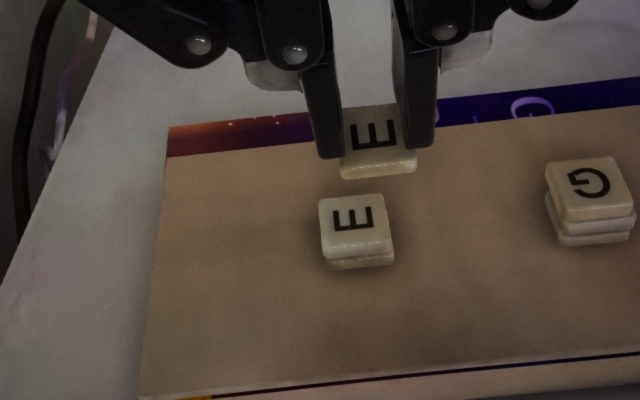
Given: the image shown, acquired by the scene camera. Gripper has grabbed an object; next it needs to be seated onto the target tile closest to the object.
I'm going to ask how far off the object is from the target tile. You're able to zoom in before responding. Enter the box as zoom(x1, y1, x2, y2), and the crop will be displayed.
zoom(260, 60, 480, 280)
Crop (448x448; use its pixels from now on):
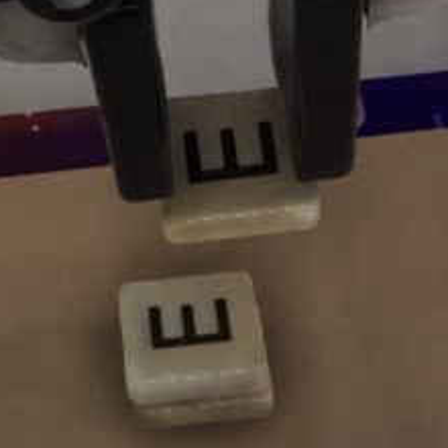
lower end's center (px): (234, 174)
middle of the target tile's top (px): (190, 323)
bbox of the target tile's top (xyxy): [117, 266, 267, 384]
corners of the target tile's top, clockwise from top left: (117, 280), (250, 266), (267, 369), (125, 384)
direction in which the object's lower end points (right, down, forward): [0.10, 0.50, 0.86]
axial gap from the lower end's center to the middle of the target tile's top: 2.72 cm
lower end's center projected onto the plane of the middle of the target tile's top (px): (242, 315)
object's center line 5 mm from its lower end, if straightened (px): (233, 144)
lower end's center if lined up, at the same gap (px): (177, 183)
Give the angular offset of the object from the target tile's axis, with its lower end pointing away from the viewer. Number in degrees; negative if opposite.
12.5
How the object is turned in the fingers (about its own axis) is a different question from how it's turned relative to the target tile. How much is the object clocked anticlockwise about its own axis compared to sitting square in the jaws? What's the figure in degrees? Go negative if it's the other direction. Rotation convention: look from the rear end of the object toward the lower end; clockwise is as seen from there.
-0.9
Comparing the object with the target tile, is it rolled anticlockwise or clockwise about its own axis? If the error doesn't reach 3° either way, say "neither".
neither
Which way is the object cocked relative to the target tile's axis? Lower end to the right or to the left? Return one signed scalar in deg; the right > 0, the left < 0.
0.8
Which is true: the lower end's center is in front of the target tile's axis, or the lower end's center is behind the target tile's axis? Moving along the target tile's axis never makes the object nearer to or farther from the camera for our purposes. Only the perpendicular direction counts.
behind
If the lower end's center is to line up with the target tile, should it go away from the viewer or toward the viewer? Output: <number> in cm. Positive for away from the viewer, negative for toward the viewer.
-0.09
